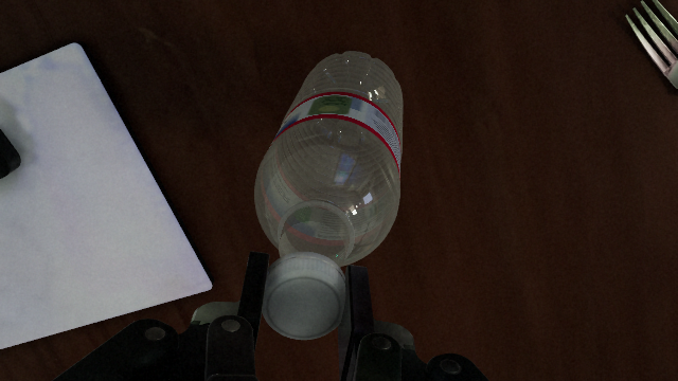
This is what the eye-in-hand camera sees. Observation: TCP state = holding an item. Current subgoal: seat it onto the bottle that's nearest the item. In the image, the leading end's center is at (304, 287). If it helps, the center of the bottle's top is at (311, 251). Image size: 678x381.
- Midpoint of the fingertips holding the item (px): (304, 282)
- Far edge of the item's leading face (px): (295, 320)
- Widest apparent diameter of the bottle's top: 68 px
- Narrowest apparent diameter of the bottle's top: 58 px
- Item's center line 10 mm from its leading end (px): (303, 304)
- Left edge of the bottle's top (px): (278, 242)
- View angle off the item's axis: 34.8°
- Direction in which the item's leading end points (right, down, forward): [-0.03, -0.43, 0.90]
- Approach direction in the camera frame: [0.10, -0.43, 0.90]
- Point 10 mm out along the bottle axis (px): (307, 266)
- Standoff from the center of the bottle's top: 16.8 mm
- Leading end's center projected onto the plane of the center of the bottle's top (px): (311, 260)
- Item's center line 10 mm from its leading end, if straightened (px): (299, 304)

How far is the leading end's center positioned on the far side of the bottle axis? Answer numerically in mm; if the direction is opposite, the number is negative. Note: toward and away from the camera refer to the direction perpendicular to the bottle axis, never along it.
4.1

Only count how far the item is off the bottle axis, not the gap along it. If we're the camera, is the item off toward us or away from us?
away from us

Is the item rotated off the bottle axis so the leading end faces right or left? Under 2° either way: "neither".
Left

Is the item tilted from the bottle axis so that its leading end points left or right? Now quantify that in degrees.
Left, 7.1°
